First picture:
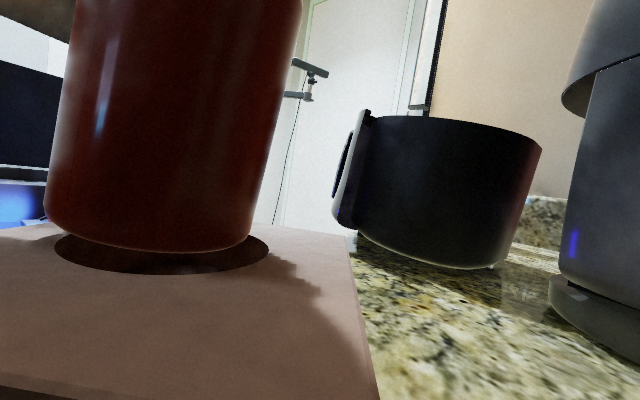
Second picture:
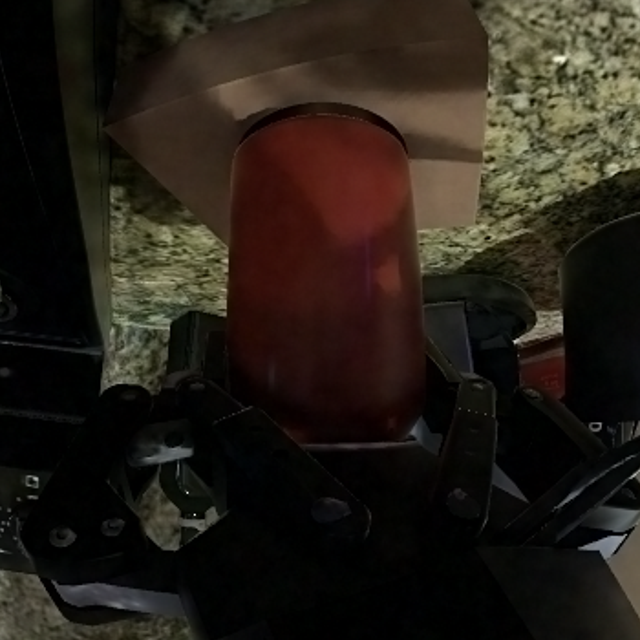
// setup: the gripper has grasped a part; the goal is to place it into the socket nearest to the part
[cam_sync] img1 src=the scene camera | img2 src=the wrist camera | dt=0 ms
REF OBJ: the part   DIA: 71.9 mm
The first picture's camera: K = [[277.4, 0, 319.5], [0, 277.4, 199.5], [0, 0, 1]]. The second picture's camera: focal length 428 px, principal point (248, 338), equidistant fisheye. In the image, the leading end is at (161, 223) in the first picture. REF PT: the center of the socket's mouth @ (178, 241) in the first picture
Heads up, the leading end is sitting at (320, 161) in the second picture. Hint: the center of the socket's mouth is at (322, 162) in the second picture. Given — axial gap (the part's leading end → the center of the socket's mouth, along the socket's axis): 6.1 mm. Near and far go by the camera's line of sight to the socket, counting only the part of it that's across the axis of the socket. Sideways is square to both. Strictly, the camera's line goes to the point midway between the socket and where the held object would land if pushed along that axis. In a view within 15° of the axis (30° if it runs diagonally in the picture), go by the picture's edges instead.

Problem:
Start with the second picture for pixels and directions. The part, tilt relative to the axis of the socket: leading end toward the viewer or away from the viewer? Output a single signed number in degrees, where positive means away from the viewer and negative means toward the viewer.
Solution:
-7

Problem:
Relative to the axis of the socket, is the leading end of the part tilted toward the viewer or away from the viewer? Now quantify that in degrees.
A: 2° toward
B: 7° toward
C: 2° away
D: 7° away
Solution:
B

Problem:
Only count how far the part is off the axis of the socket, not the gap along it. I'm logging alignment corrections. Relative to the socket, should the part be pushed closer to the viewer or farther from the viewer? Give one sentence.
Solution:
It should be pushed farther from the viewer.

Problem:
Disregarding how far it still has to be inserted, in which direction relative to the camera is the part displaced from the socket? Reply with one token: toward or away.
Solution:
toward

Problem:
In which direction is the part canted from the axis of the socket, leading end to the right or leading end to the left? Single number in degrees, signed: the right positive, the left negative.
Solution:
0
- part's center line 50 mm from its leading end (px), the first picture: (186, 105)
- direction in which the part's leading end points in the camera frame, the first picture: [-0.26, 0.96, 0.10]
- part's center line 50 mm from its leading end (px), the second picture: (324, 277)
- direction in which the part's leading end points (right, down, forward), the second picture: [0.02, -0.99, 0.14]
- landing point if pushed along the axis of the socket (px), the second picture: (319, 150)
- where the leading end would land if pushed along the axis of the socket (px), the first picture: (160, 238)

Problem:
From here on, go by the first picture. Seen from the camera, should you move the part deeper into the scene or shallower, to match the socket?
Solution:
Shallower

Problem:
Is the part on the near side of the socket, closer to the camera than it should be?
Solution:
No
